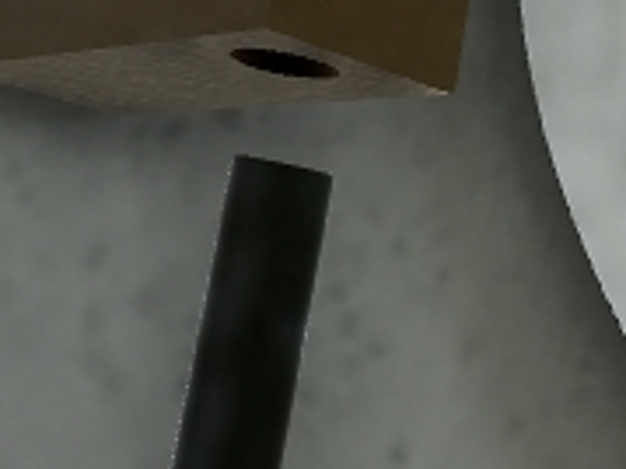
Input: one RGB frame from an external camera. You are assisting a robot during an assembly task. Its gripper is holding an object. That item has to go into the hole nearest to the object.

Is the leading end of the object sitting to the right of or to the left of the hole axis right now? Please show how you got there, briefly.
Leading end at (284, 161), hole at (284, 64)
Gap along the axis ≈ 9.5 mm
Pushed straight in, it lands at (303, 65)
Its miss has a component of 18.8 px to the right
Scale that way ≈ 10.2 px/mm
Offset = 18.8 / 10.2 = 1.8 mm
So: right

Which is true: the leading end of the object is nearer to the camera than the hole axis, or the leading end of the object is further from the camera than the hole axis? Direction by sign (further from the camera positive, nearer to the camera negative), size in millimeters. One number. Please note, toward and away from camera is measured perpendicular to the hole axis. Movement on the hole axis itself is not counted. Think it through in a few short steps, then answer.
Leading end at (284, 161), hole at (284, 64)
Gap along the axis ≈ 9.5 mm
Pushed straight in, it lands at (303, 65)
Its miss has a component of 2.5 px nearer to the camera
Scale that way ≈ 2.09 px/mm
Offset = 2.5 / 2.09 = 1.2 mm
So: -1.2

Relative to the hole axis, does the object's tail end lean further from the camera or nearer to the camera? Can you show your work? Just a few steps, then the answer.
If it were straight, the object would be seen about 82° from end-on
It's seen about 90° from end-on
Its tail end leans 90 - 82 = 8° further from the camera, so its leading end points nearer to the camera
So: further
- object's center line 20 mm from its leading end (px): (241, 378)
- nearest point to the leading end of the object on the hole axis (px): (265, 160)
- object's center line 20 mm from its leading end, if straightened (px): (241, 380)
